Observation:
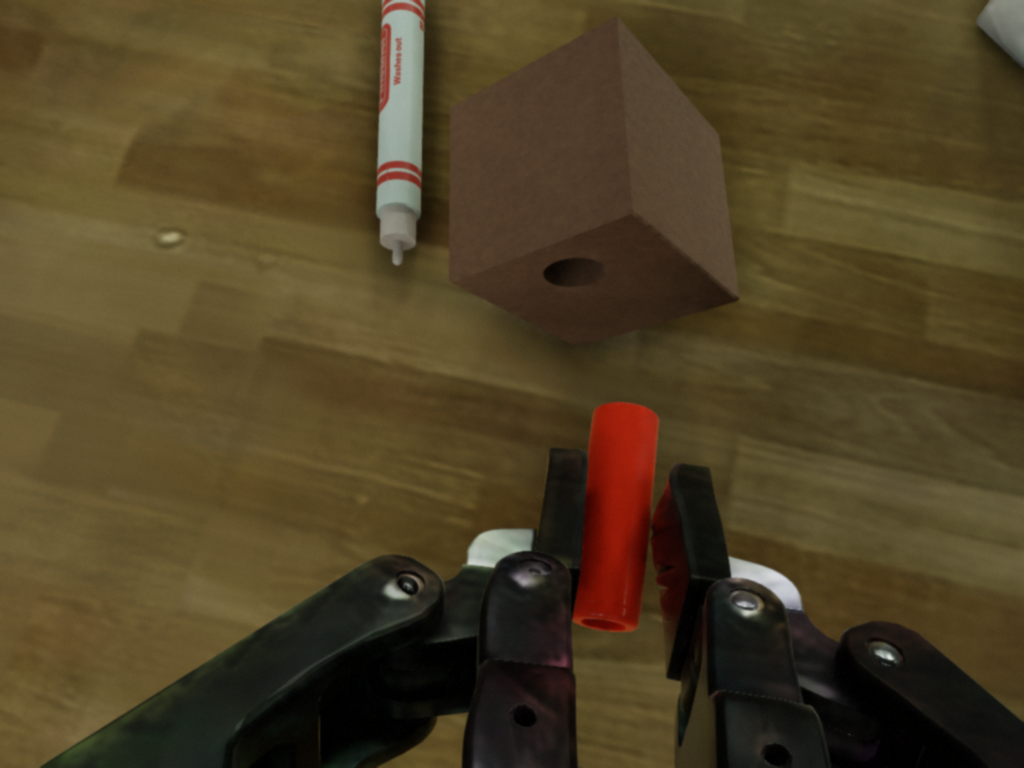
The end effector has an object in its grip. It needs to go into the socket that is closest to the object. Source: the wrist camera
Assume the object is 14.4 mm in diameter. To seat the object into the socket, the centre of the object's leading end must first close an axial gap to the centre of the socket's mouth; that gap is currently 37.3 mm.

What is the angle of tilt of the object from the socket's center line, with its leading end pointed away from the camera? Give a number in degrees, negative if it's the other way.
10

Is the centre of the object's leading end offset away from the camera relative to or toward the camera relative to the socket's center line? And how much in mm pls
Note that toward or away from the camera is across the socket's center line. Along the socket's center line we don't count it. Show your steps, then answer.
Leading end at (625,416), socket at (574,272)
Gap along the axis ≈ 37.3 mm
Pushed straight in, it lands at (614,264)
Its miss has a component of 5.5 px toward the camera
Scale that way ≈ 1.93 px/mm
Offset = 5.5 / 1.93 = 2.8 mm
Answer: Toward, 2.8 mm

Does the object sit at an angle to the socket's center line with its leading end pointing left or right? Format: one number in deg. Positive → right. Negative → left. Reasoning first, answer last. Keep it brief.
Leading end at (625,416)
30 mm back along its center line: (611,549)
If it were straight, that would be at (635,555)
The difference has a component of 24.0 px left
At about 4.93 px/mm, that's 24.0 / 4.93 = 4.9 mm
Its tail end leans asin(4.9 / 30) = 9° that way, so its leading end points right
Answer: 9
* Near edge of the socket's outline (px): (573,258)
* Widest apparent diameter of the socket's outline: 63 px
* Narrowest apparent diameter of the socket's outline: 29 px
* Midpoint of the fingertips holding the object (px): (616,494)
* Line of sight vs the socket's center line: 63 deg
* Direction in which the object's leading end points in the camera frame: [0.16, -0.88, 0.45]
